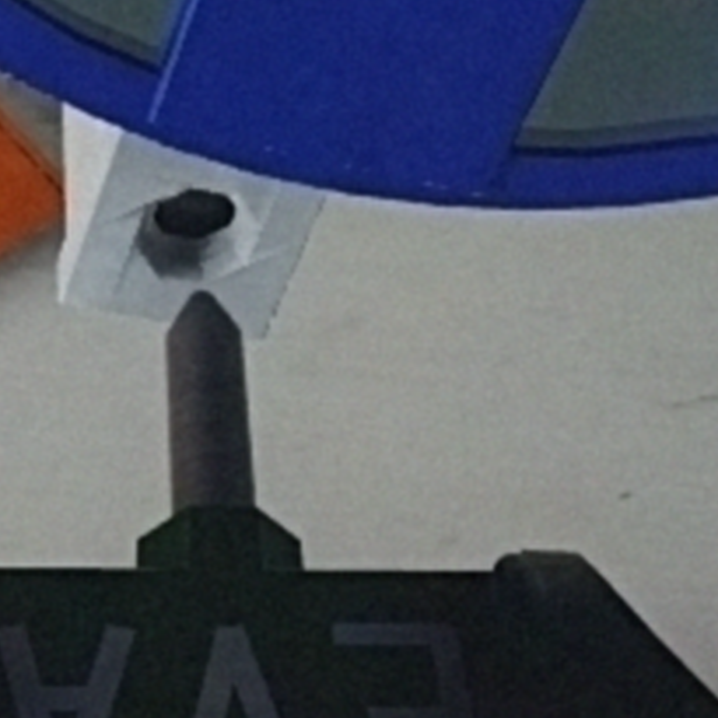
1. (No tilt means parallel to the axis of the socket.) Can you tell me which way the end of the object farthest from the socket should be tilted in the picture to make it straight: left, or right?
Right
